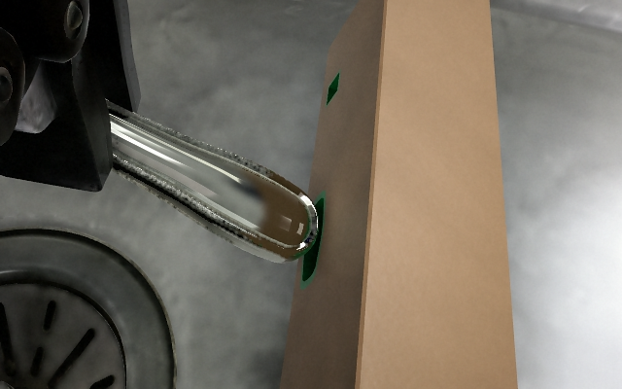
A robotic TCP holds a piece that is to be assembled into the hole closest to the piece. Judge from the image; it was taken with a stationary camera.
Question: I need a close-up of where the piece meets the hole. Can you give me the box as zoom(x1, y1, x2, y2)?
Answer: zoom(40, 69, 360, 389)
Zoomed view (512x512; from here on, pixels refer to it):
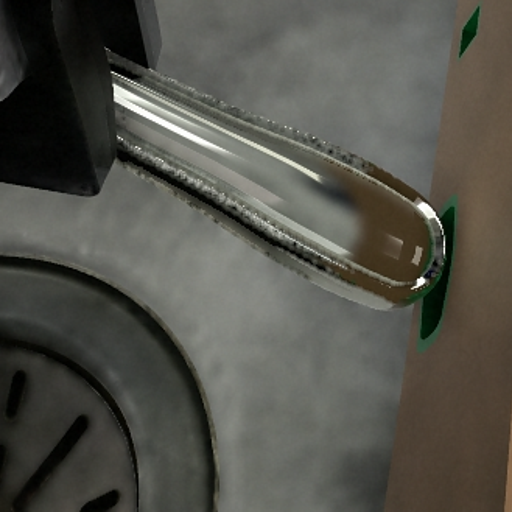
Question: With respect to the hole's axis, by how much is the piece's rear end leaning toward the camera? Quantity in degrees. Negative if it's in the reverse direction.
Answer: 10
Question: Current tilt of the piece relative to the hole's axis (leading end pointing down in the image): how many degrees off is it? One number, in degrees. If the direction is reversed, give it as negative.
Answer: 9
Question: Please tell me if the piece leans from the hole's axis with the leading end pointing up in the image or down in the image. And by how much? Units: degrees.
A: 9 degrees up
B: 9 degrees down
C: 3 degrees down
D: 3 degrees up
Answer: B
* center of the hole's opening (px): (437, 271)
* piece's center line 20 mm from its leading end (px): (325, 212)
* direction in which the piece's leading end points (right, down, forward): [0.80, 0.44, 0.42]
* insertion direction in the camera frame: [0.91, 0.31, 0.27]
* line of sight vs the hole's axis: 73 degrees
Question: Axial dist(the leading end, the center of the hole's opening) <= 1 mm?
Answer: yes
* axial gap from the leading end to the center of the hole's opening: 0.6 mm
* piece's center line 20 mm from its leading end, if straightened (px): (311, 229)
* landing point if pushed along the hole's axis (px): (439, 269)
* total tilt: 13 degrees
